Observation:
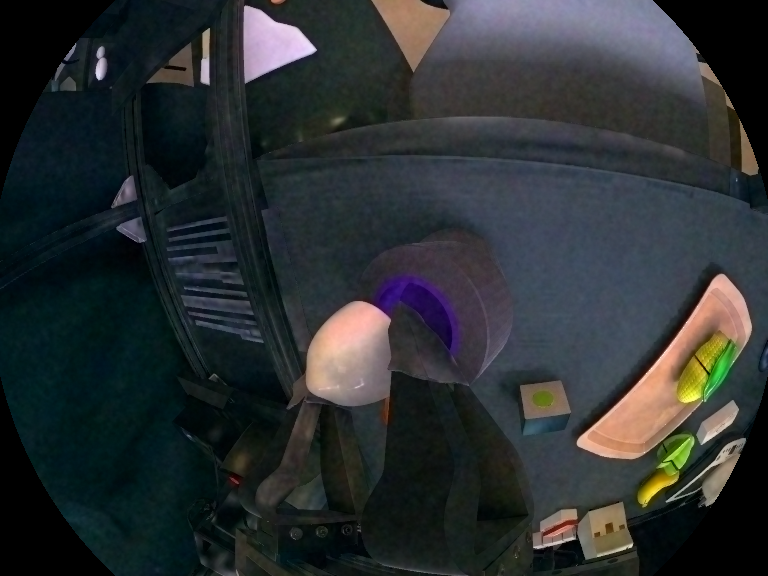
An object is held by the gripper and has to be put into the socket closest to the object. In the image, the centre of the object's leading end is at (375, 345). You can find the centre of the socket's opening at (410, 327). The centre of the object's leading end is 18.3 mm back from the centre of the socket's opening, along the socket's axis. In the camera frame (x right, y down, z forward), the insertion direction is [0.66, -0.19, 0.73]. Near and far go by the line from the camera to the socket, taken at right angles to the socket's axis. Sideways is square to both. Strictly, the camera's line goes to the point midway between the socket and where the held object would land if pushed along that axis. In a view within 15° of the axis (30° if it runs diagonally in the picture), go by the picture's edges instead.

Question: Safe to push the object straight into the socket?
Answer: No. Swing the object's back end 6 deg toward the top of the picture and 8 deg nearer to the camera, pivoting on its leading end. Move the object 4.6 mm nearer to the camera. Then slide it straight in.

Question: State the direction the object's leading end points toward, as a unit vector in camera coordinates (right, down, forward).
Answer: [0.69, -0.34, 0.64]

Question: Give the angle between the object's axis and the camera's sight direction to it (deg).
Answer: 58 deg

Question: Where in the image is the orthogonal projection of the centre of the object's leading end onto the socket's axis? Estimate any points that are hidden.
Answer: (382, 341)

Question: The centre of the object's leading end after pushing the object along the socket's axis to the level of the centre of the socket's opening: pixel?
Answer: (403, 331)

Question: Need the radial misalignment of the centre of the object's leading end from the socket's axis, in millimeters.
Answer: 4.6 mm

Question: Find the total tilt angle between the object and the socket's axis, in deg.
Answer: 10 deg
